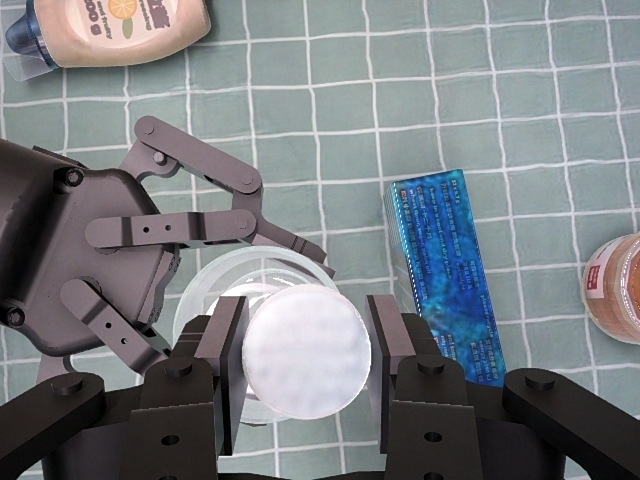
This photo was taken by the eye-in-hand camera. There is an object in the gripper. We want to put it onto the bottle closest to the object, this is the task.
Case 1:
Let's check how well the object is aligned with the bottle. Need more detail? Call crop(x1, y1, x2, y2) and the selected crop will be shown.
crop(110, 90, 500, 480)
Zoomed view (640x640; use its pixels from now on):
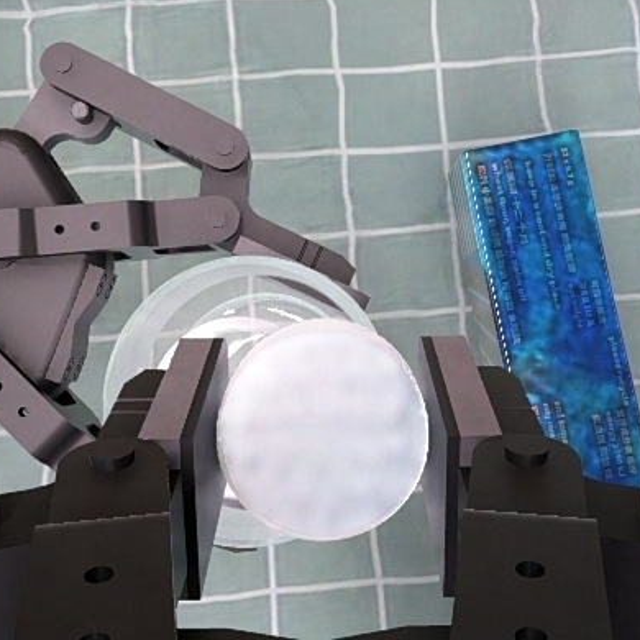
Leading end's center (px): [322, 416]
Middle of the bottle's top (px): [232, 410]
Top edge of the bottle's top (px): [233, 326]
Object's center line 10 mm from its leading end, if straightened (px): [323, 420]
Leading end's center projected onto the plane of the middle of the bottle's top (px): [322, 414]
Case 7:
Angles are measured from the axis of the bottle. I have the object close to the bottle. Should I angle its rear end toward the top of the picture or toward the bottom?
Top
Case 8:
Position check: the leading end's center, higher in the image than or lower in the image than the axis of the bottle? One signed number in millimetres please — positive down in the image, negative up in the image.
0.7
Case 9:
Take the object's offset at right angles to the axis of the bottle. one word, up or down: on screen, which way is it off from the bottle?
down
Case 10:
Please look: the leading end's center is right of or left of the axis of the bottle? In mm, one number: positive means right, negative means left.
14.1
